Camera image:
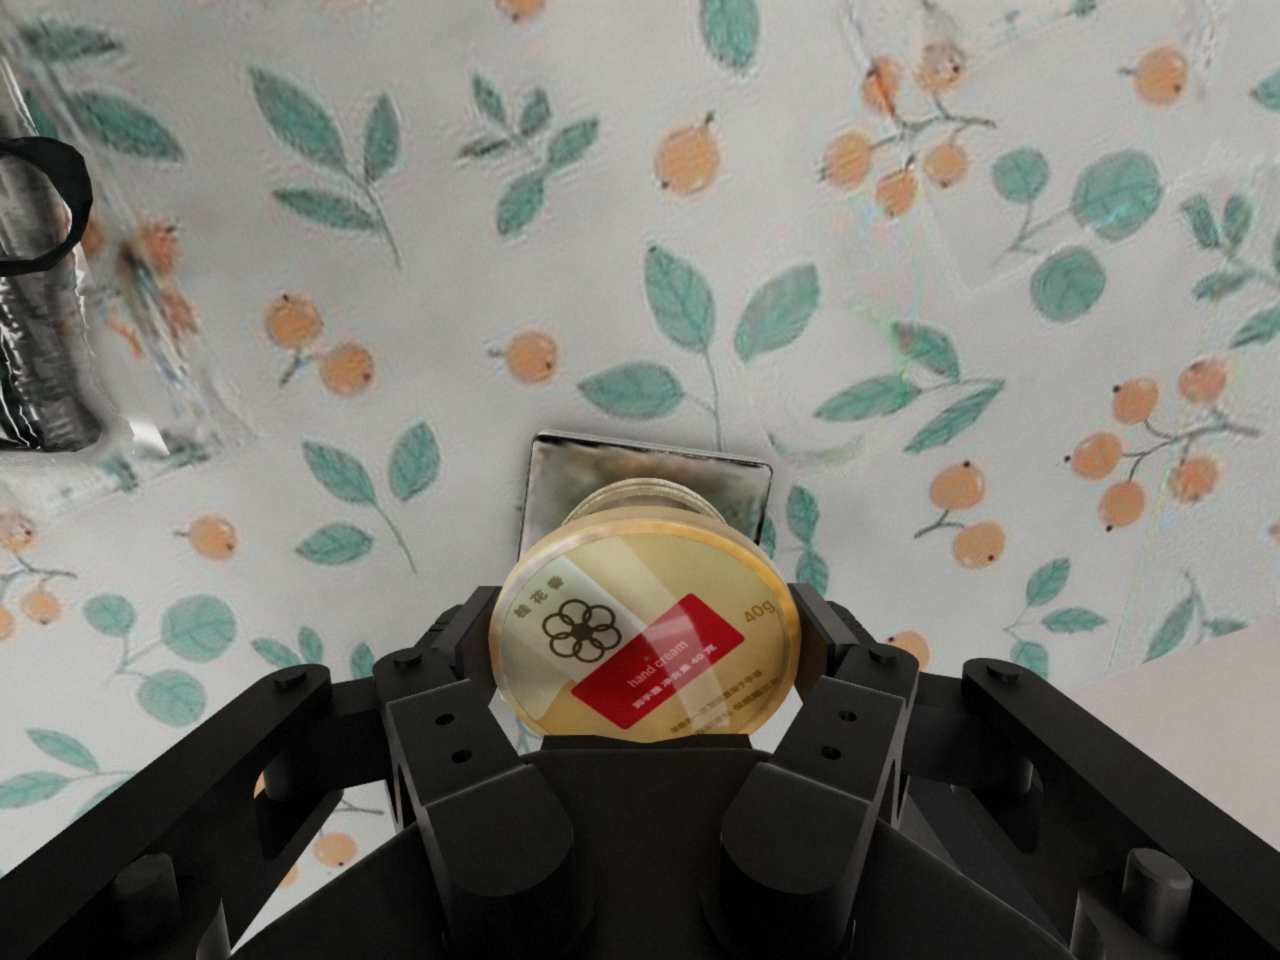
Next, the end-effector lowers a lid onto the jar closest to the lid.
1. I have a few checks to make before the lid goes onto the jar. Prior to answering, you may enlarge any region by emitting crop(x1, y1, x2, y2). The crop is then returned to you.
crop(370, 320, 1010, 960)
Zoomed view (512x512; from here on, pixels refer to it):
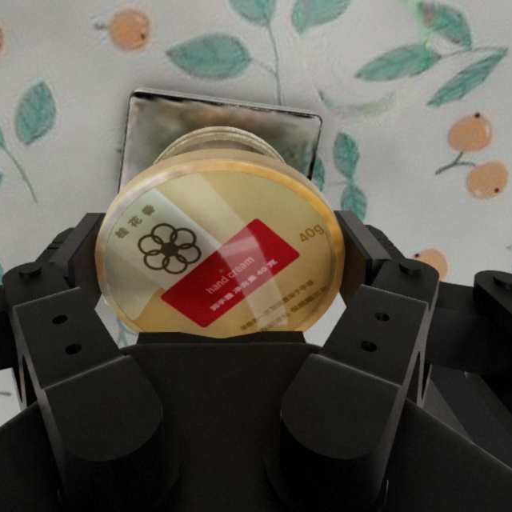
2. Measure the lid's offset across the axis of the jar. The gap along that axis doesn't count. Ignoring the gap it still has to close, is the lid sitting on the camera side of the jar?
Yes
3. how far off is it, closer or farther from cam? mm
closer, 9 mm
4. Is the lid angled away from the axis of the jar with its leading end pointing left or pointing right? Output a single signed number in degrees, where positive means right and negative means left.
1
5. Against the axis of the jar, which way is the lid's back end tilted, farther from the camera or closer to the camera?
Farther
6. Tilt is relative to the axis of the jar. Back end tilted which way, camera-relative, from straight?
Away from the camera.
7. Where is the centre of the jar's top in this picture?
x=220, y=211
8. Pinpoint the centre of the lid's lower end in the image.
x=220, y=255
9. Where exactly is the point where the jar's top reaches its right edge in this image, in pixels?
x=298, y=208
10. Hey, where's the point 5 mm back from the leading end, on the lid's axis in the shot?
x=220, y=266
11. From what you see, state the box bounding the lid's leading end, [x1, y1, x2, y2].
[100, 148, 340, 340]
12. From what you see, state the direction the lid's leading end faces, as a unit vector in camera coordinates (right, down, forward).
[0.00, -0.41, 0.91]
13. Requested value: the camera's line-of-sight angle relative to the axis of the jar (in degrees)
20
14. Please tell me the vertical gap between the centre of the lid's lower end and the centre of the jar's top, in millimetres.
64
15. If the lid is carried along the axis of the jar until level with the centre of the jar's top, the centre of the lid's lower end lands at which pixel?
x=218, y=192
